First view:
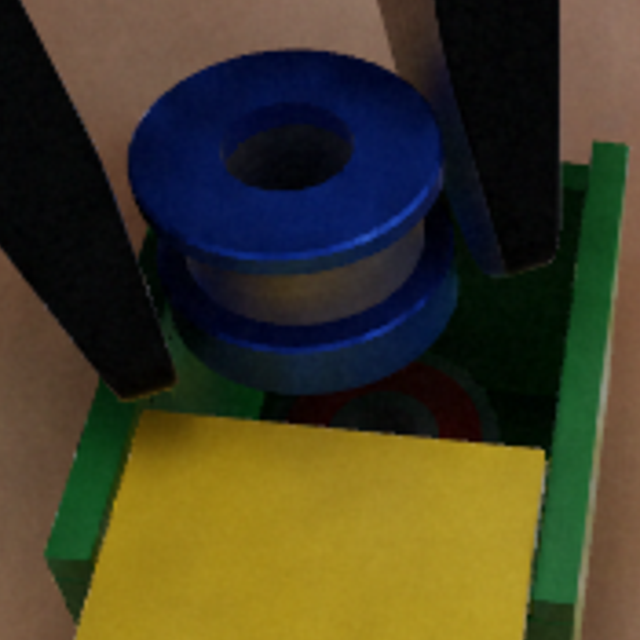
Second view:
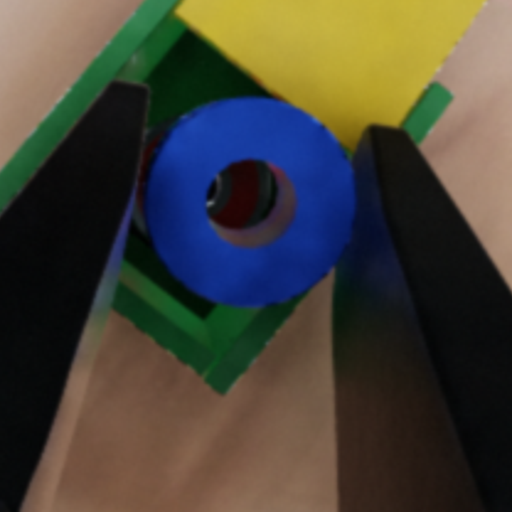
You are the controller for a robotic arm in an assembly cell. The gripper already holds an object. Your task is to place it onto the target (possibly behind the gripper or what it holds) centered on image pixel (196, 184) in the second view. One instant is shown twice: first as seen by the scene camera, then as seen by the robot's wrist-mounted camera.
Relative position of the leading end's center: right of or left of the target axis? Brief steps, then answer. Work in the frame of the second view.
Leading end at (238, 190), target at (196, 184)
Gap along the axis ≈ 21.1 mm
Pushed straight on, it lands at (223, 191)
Its miss has a component of 27.1 px right
Scale that way ≈ 7.85 px/mm
Offset = 27.1 / 7.85 = 3.5 mm
Answer: right
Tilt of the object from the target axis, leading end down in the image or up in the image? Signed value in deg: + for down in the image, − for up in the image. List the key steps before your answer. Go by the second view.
Leading end at (238, 190)
10 mm back along its center line: (247, 199)
If it were straight, that would be at (246, 190)
The difference has a component of 9.2 px down in the image
At about 10.22 px/mm, that's 9.2 / 10.22 = 0.9 mm
Its tail end leans asin(0.9 / 10) = 5° that way, so its leading end points up in the image
Answer: -5
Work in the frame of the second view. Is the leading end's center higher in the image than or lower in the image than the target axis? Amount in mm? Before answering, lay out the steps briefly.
Leading end at (238, 190), target at (196, 184)
Gap along the axis ≈ 21.1 mm
Pushed straight on, it lands at (223, 191)
Its miss has a component of 6.3 px down in the image
Scale that way ≈ 7.74 px/mm
Offset = 6.3 / 7.74 = 0.8 mm
Answer: lower, 0.8 mm
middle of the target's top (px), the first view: (383, 435)
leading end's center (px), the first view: (317, 289)
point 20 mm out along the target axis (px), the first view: (367, 287)
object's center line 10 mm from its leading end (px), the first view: (296, 189)
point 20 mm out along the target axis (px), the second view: (205, 183)
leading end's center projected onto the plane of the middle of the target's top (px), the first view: (340, 446)
